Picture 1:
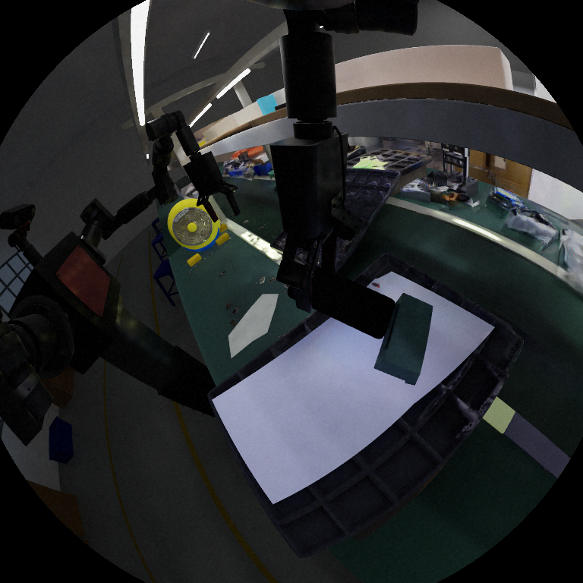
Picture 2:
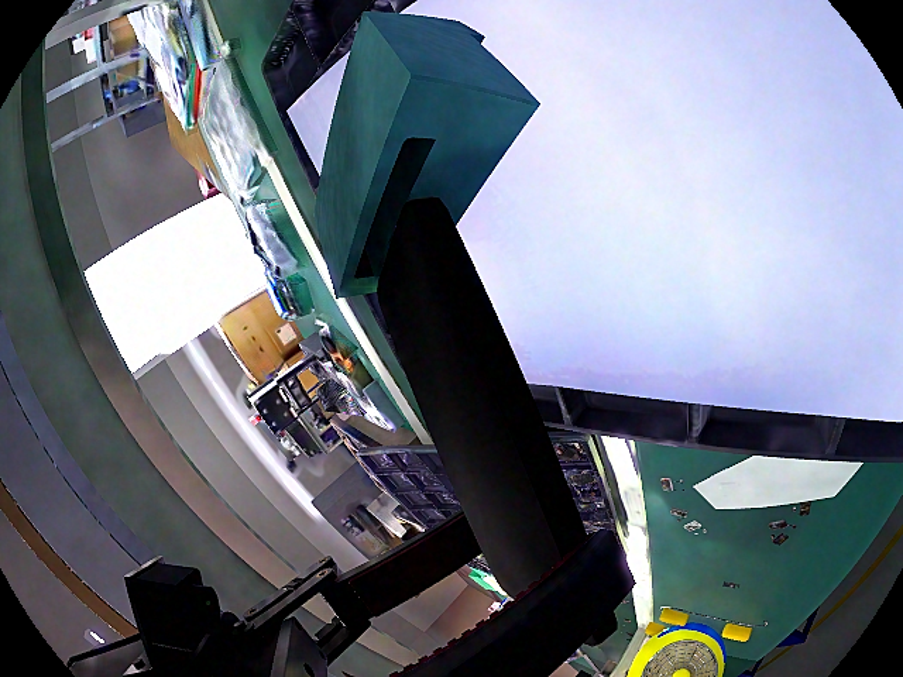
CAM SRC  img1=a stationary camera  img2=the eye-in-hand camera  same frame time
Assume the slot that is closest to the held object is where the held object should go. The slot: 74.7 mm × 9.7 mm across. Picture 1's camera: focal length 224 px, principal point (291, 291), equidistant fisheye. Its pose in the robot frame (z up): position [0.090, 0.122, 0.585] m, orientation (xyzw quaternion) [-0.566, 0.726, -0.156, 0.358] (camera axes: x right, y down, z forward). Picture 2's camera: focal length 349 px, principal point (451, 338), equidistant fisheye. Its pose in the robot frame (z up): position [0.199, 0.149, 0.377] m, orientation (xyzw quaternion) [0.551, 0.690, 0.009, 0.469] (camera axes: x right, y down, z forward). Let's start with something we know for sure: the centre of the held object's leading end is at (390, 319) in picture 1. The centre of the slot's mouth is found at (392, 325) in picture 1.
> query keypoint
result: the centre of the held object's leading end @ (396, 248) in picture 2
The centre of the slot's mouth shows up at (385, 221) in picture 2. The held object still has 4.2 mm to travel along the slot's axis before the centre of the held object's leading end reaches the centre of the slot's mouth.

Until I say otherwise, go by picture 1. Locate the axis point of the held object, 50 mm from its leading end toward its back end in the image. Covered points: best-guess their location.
(359, 305)

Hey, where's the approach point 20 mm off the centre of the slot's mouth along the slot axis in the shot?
(380, 320)

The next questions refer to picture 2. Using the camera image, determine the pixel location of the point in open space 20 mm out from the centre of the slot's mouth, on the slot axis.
(403, 267)

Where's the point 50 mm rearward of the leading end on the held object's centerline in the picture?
(446, 371)

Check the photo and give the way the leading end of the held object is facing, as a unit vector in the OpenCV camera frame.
[-0.38, -0.91, 0.16]

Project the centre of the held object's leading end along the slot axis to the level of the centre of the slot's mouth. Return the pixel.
(393, 239)

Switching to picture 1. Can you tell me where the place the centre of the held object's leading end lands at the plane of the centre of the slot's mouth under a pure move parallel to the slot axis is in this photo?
(392, 320)

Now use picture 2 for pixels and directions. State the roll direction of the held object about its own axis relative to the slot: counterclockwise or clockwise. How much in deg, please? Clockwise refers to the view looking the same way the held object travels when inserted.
Counterclockwise, 7°

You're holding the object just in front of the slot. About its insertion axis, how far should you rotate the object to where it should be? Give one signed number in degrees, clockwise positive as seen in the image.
+7°

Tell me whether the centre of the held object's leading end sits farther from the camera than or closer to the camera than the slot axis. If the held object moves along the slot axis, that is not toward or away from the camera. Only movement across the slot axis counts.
Farther

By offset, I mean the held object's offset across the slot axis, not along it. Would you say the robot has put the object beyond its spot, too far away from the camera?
Yes

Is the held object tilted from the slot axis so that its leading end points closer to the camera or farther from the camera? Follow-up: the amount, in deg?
Closer, 5°

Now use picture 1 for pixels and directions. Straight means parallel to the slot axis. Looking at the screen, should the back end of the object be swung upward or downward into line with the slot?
downward

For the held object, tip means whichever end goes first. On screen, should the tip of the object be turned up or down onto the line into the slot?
up
